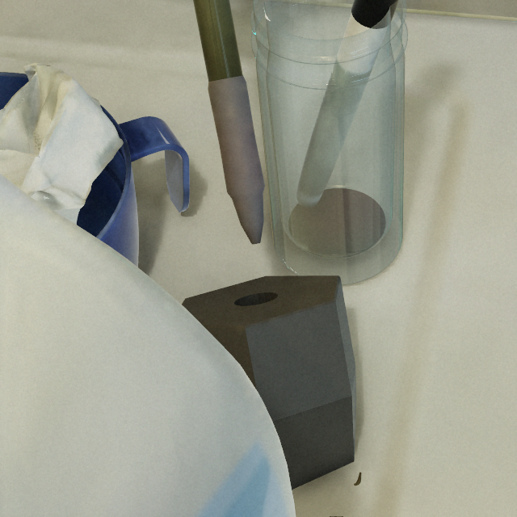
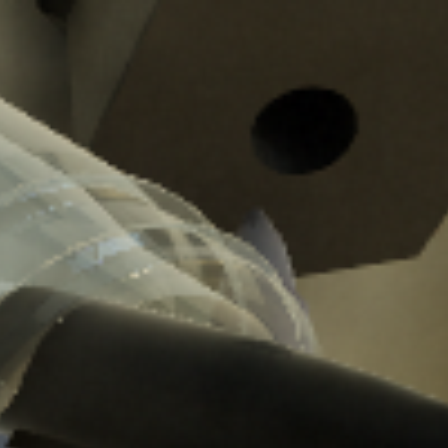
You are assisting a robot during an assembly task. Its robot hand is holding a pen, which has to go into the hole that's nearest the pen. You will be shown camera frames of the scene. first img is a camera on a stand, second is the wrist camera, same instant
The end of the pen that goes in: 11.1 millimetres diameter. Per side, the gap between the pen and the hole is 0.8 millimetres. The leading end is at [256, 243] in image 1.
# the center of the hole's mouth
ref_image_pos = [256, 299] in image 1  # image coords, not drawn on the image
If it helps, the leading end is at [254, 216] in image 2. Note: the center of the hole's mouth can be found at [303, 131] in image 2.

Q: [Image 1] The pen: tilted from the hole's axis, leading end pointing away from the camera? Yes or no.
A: no
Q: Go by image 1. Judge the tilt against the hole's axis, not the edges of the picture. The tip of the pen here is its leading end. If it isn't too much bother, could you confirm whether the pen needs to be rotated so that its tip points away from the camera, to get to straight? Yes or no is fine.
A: Yes
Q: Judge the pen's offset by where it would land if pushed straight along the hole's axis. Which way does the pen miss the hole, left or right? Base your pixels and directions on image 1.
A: right
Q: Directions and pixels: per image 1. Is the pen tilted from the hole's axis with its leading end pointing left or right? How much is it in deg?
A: 0 degrees
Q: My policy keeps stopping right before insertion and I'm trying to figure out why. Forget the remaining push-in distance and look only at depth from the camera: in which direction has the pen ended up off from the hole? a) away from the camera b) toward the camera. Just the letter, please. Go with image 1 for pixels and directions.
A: a
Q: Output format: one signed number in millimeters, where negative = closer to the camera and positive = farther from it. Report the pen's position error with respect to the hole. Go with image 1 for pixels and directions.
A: 7
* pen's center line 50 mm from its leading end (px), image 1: [224, 71]
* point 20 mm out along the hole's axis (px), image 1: [243, 231]
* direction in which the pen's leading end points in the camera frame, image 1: [0.18, 0.97, 0.15]
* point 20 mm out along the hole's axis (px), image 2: [323, 251]
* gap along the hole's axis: 15 mm
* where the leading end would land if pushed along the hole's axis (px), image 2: [242, 130]
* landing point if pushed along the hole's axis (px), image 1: [265, 291]
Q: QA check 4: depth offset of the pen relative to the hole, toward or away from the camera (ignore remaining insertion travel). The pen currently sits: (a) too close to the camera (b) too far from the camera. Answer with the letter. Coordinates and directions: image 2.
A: a
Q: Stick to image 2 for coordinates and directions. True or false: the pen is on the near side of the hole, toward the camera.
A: True
